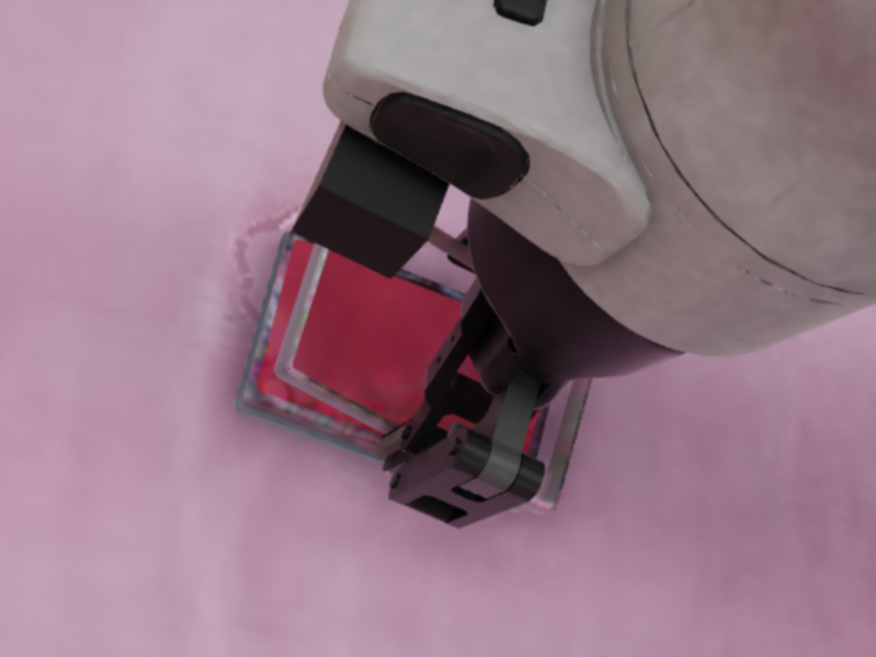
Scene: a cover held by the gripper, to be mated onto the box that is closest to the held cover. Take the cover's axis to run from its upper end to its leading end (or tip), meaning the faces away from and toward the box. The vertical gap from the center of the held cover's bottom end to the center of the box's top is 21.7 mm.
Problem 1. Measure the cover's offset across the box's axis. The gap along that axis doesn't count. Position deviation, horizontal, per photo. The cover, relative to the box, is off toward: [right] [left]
Right
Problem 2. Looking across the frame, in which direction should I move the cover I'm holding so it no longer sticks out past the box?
To the left.
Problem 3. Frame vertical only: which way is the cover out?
Toward the bottom
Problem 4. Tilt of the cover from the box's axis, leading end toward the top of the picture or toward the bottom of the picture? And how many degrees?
5 degrees up
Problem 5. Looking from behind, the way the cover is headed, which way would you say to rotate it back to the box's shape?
Counterclockwise.
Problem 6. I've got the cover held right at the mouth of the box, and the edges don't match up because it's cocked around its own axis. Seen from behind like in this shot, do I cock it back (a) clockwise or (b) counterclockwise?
b
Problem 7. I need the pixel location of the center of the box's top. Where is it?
(409, 362)
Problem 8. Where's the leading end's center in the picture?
(440, 351)
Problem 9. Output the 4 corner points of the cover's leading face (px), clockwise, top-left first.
(337, 179), (589, 337), (539, 516), (255, 370)
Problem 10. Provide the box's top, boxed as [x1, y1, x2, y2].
[228, 224, 568, 502]
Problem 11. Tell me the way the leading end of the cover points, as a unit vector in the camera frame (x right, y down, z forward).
[-0.53, 0.19, 0.83]
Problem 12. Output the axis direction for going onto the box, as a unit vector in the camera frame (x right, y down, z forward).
[-0.30, 0.31, 0.90]
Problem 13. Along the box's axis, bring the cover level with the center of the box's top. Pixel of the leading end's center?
(424, 367)
